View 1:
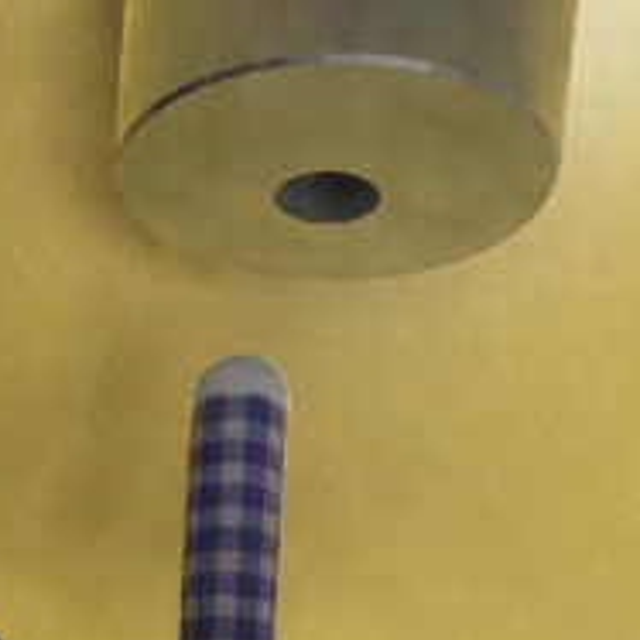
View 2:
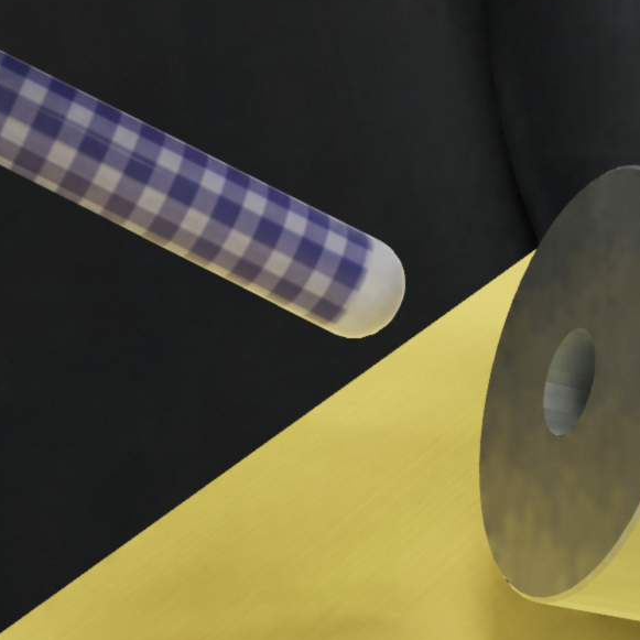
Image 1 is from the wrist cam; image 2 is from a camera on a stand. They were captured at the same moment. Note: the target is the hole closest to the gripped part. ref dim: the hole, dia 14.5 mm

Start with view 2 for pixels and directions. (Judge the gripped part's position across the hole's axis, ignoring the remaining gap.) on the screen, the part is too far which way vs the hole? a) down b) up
b
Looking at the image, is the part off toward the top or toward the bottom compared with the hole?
It's off toward the top of the image.
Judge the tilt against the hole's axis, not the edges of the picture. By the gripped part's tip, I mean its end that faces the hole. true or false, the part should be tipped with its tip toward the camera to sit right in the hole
true
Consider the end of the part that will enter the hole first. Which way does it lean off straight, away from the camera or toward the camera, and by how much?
Away from the camera, 4°
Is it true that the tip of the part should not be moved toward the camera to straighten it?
No
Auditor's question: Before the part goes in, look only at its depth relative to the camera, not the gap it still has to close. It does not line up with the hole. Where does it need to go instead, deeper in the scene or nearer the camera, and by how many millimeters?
Nearer the camera, 9.1 mm
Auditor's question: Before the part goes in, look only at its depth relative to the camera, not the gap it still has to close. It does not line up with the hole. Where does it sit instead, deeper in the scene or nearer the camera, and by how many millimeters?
Deeper in the scene, 9.1 mm
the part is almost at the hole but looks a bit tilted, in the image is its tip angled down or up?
its tip is angled down.
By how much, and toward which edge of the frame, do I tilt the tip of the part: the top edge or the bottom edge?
13° toward the top edge
